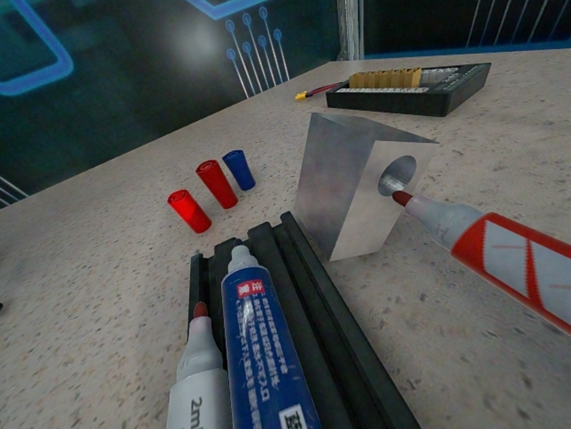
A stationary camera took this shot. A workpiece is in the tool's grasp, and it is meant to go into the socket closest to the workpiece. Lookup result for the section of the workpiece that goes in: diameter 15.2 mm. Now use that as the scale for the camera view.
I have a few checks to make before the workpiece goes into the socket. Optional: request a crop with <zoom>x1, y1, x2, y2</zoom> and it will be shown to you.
<zoom>331, 100, 571, 340</zoom>
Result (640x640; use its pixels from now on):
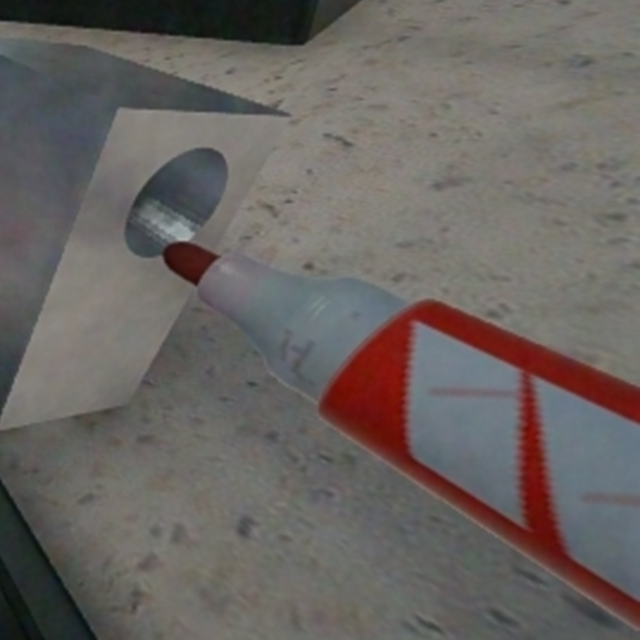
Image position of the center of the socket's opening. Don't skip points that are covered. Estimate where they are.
(176, 206)
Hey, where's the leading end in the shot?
(165, 248)
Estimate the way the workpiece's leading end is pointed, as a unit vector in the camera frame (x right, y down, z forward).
[-0.39, -0.52, 0.76]
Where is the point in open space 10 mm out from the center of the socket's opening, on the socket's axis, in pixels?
(238, 242)
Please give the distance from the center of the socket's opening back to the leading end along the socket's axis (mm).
1.5
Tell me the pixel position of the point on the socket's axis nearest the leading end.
(184, 211)
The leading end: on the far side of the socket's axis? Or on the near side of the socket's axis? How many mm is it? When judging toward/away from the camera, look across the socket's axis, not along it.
2.3 mm to the far side
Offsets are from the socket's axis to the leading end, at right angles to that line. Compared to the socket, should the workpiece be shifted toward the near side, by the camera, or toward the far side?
Toward the near side, 2.3 mm.
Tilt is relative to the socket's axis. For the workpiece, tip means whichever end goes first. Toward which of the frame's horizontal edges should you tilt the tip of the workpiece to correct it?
Toward the top edge
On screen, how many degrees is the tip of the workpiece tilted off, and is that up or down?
5°, down
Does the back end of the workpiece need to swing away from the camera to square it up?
No
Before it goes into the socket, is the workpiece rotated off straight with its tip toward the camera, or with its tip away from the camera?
It's rotated with its tip toward the camera.
